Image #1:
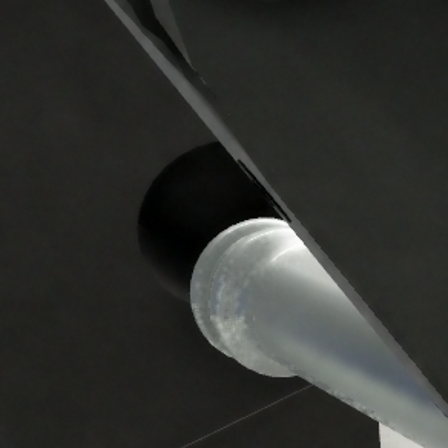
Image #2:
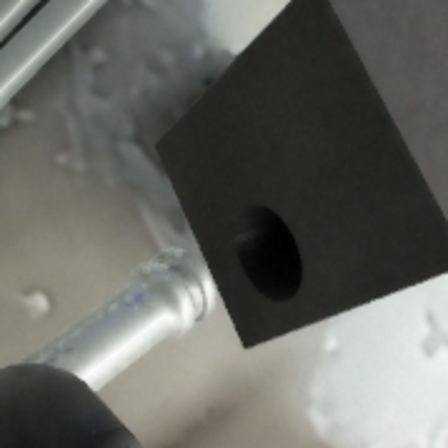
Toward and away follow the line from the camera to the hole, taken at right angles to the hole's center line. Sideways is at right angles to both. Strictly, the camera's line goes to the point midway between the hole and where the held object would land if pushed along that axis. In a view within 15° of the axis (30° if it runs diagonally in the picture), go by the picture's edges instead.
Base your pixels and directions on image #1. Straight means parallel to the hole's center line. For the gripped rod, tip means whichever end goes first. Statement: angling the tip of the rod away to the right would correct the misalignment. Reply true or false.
true
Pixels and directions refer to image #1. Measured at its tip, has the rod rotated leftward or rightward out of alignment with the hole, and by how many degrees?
Leftward, 14°
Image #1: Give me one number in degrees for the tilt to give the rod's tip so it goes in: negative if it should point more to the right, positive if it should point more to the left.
-14°
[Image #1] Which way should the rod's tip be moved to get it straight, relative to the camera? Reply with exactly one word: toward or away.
toward
